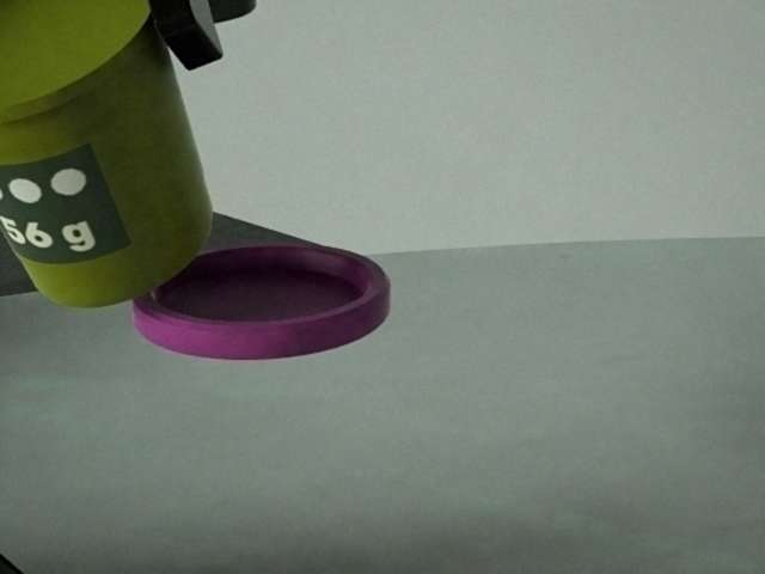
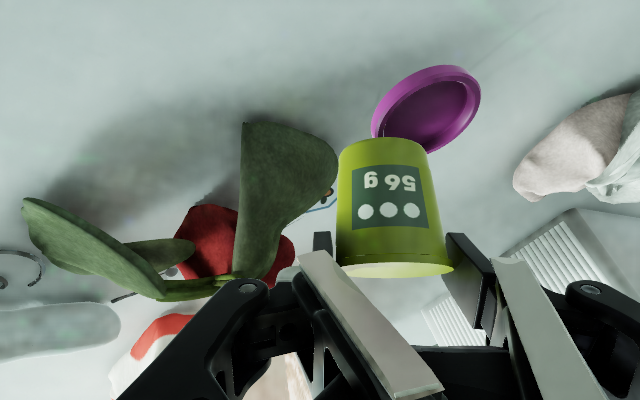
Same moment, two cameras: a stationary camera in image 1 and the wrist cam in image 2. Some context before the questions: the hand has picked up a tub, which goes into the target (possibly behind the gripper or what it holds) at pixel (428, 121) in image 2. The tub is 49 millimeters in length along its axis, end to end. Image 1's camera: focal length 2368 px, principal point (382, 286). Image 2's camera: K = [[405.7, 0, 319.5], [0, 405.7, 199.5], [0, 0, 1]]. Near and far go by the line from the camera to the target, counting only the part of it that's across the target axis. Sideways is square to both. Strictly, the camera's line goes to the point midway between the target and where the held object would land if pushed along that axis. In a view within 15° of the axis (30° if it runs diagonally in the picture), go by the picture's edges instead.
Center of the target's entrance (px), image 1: (261, 282)
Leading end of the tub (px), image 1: (124, 246)
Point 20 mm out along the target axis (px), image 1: (256, 183)
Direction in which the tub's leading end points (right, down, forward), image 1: [0.30, 0.75, 0.59]
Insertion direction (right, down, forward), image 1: [0.03, 0.94, 0.34]
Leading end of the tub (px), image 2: (381, 155)
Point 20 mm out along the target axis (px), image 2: (449, 153)
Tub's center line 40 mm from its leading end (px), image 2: (385, 247)
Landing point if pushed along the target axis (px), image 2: (374, 139)
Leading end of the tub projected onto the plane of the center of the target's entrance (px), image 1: (127, 293)
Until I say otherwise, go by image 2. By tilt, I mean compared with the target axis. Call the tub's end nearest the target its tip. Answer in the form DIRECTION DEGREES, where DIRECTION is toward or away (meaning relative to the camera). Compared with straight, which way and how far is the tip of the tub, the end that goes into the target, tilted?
toward 8.2
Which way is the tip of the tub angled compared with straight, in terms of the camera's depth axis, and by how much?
Toward the camera, 8.2°
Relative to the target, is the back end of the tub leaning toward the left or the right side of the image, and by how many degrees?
Toward the left side, 22.6 degrees
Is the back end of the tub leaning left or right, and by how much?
Left, 22.6°
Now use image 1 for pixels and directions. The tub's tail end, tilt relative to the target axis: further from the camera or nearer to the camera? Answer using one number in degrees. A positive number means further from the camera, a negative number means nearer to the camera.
-16.5
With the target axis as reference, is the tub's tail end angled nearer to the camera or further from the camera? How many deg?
Nearer, 16.5°
